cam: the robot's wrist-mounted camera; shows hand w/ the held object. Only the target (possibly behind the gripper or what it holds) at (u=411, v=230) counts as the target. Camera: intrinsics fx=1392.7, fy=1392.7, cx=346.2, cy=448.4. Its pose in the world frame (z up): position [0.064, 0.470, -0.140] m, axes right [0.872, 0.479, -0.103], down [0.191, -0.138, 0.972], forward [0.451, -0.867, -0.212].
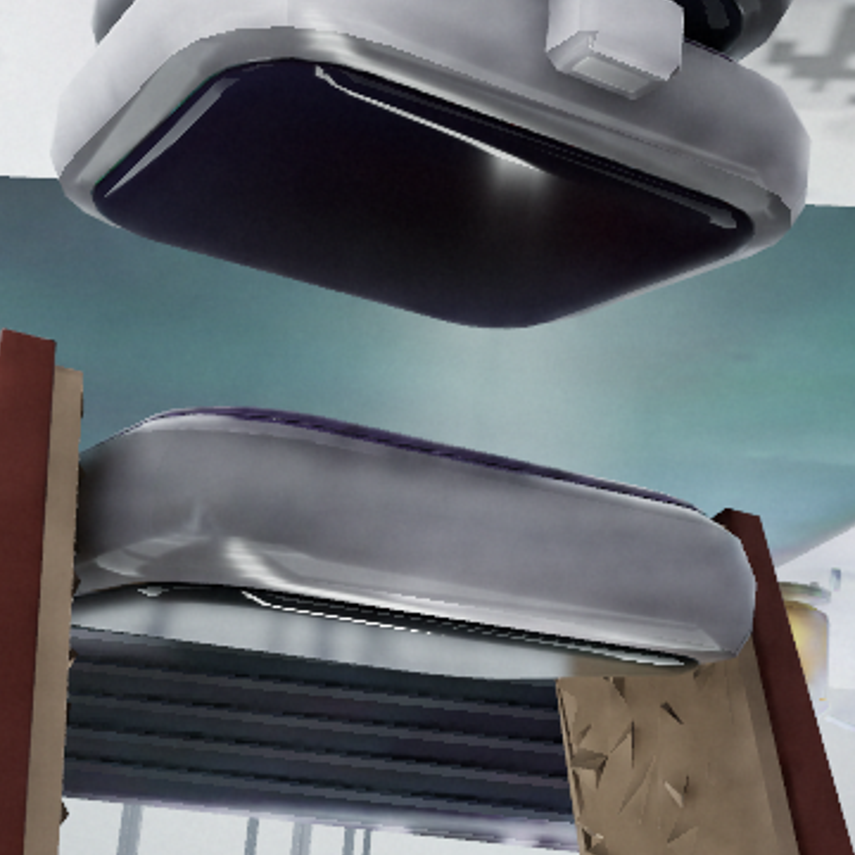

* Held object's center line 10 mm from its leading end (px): (361, 594)
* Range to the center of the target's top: 10.8 cm
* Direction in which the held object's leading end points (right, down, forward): [0.10, -0.97, 0.22]
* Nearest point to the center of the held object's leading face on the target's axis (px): (389, 451)
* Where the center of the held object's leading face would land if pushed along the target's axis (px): (394, 257)
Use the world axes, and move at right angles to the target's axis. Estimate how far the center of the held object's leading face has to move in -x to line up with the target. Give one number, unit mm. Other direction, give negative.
2.0
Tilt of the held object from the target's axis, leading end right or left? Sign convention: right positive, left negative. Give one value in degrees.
0
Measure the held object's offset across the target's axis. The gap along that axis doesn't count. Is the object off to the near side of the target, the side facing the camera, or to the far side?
far
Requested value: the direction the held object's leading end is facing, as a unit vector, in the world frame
[0.00, -0.01, -1.00]
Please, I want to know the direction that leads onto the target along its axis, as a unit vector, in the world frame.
[0.00, 0.00, -1.00]
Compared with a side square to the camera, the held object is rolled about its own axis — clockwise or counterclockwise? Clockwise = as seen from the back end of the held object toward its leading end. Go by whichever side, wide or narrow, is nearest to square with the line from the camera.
Clockwise
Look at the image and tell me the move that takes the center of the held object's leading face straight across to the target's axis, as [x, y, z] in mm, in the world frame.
[-2.0, 5.9, 0.0]
